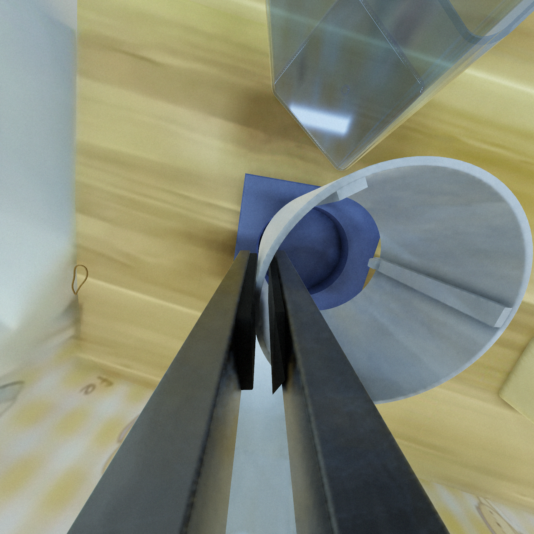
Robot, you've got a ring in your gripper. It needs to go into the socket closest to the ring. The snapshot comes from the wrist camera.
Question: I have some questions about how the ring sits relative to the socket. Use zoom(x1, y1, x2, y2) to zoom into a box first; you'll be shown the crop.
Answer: zoom(210, 170, 410, 370)
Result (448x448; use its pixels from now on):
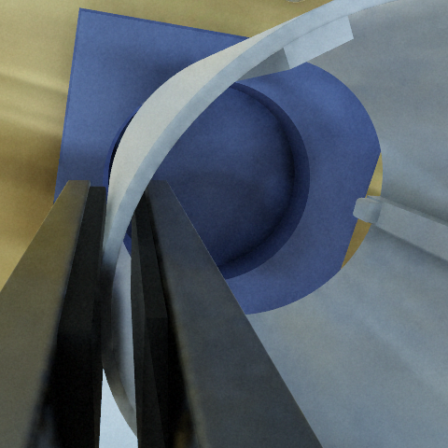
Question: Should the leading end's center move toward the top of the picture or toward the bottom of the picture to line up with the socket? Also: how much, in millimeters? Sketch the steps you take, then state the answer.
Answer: Leading end at (248, 198), socket at (203, 187)
Gap along the axis ≈ 44.7 mm
Pushed straight in, it lands at (223, 178)
Its miss has a component of 8.4 px toward the top of the picture
Scale that way ≈ 2.41 px/mm
Offset = 8.4 / 2.41 = 3.5 mm
Answer: down, 3.5 mm
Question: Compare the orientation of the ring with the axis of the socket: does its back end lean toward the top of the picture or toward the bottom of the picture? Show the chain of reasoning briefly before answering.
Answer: Leading end at (248, 198)
50 mm back along its center line: (346, 276)
If it were straight, that would be at (319, 254)
The difference has a component of 21.9 px toward the bottom of the picture
At about 5.71 px/mm, that's 21.9 / 5.71 = 3.8 mm
Its back end leans asin(3.8 / 50) = 4° that way, so its leading end points toward the top of the picture
Answer: down
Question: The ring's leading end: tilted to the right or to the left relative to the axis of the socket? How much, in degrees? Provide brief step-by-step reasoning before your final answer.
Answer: Leading end at (248, 198)
50 mm back along its center line: (346, 276)
If it were straight, that would be at (319, 254)
The difference has a component of 31.6 px to the right
At about 6.23 px/mm, that's 31.6 / 6.23 = 5.1 mm
Its back end leans asin(5.1 / 50) = 6° that way, so its leading end points to the left
Answer: left, 6 degrees
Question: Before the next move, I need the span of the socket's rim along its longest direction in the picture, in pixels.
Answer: 209 px
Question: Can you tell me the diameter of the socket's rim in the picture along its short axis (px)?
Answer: 200 px
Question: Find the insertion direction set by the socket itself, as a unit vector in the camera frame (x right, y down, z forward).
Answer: [0.08, -0.23, 0.97]
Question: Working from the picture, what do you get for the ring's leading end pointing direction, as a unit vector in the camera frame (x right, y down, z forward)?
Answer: [-0.02, -0.31, 0.95]
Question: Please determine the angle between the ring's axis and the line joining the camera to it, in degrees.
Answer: 24 degrees
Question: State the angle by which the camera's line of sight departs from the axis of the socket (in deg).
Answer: 11 degrees
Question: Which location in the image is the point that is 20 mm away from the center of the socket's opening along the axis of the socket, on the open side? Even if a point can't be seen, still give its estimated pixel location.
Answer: (210, 195)
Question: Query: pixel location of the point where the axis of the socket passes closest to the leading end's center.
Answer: (221, 210)
